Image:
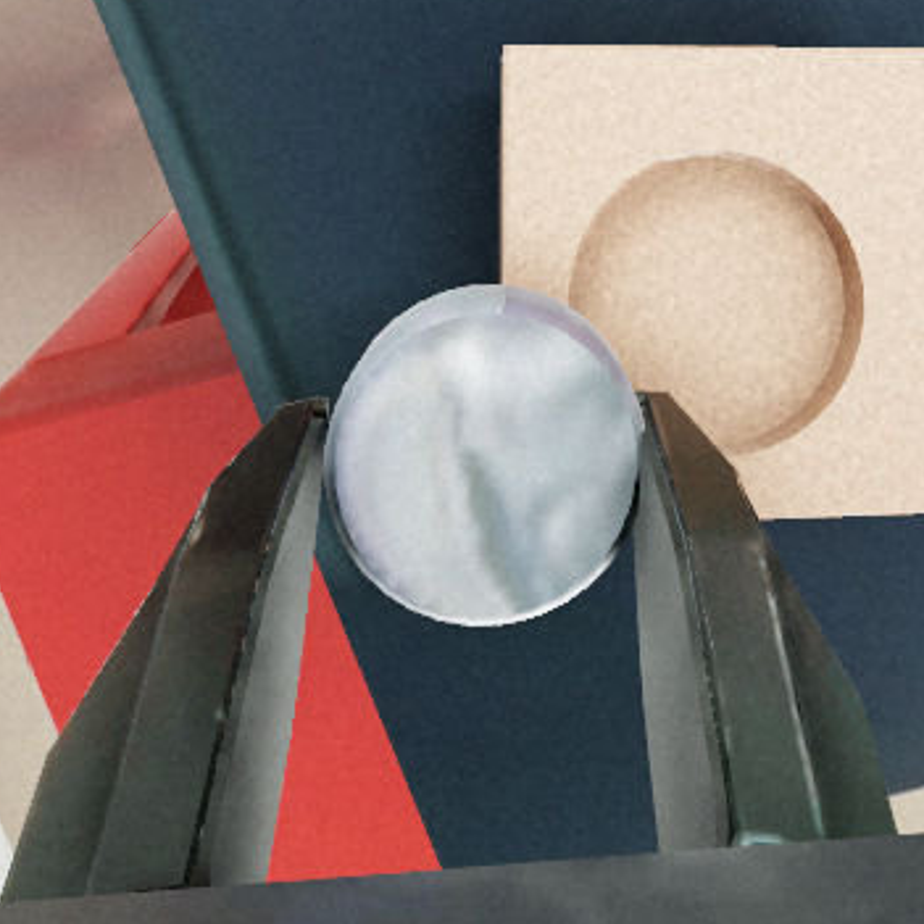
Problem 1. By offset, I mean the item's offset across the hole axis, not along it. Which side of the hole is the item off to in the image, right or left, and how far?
Left, 30.3 mm
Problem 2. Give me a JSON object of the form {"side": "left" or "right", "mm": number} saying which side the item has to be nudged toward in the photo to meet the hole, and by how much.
{"side": "right", "mm": 30.3}
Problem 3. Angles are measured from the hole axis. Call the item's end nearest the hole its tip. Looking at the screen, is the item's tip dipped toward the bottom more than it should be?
No
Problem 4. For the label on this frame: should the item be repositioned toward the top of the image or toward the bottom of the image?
Top
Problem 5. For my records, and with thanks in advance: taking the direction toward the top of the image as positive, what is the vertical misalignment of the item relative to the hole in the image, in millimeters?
-15.6 mm
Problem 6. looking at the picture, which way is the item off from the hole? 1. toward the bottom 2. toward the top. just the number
1
